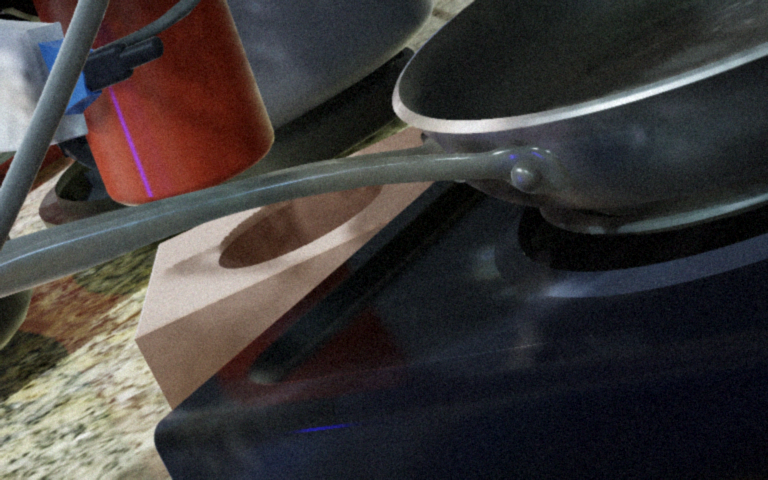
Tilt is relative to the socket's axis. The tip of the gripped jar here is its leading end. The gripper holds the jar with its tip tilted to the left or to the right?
The tip is tilted to the left.
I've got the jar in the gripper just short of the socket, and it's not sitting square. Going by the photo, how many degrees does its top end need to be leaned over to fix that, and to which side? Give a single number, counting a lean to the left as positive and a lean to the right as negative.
6.6°
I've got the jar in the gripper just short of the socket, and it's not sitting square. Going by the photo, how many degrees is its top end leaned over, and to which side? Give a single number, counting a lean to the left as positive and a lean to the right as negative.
-6.6°
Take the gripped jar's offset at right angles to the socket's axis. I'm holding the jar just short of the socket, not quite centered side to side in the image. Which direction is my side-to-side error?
Leftward.
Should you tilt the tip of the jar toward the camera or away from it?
toward
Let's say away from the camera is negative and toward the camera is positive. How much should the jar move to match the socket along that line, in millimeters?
+10.5 mm
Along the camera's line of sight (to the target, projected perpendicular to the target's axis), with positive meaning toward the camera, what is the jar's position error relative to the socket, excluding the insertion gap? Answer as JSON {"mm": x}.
{"mm": -10.5}
